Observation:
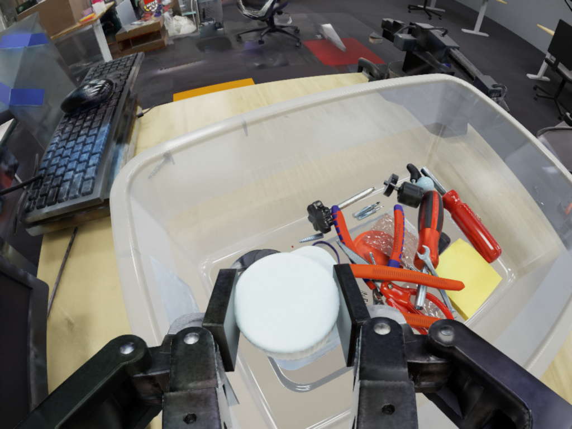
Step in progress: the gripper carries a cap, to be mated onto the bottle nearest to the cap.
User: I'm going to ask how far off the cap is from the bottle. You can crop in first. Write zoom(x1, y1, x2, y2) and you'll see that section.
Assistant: zoom(120, 189, 360, 429)
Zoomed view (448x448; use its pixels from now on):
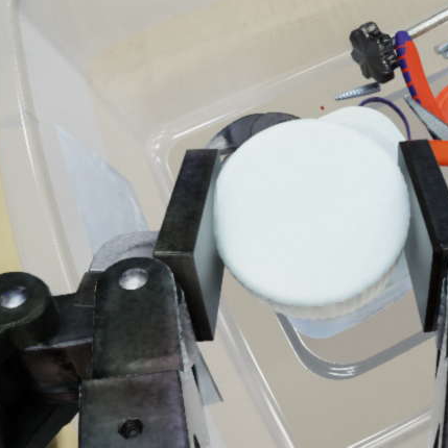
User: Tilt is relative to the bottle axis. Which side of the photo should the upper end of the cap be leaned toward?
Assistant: The right.
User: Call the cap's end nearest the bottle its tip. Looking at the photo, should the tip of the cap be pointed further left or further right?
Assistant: It should be pointed further left.
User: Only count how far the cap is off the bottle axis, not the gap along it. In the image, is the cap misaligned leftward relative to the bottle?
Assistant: Yes
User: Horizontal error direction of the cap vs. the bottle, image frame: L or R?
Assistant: L
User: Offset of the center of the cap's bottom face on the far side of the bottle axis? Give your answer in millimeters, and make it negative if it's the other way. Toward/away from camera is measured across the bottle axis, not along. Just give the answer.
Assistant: -21
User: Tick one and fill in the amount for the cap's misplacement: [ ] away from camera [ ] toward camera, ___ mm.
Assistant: Toward camera, 21 mm
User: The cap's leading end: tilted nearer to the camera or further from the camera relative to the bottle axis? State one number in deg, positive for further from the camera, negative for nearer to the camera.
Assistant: 1.4
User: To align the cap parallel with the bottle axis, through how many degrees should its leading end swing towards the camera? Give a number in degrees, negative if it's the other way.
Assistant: 1.4
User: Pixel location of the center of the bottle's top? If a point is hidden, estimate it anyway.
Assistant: (347, 169)
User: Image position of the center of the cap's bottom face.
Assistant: (314, 233)
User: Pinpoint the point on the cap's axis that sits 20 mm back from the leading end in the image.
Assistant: (308, 206)
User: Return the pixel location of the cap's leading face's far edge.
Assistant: (324, 153)
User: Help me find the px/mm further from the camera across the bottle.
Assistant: 3.5
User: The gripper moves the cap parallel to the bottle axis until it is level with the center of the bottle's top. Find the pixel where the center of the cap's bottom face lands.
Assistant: (314, 242)
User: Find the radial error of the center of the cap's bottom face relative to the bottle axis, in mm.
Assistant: 21 mm
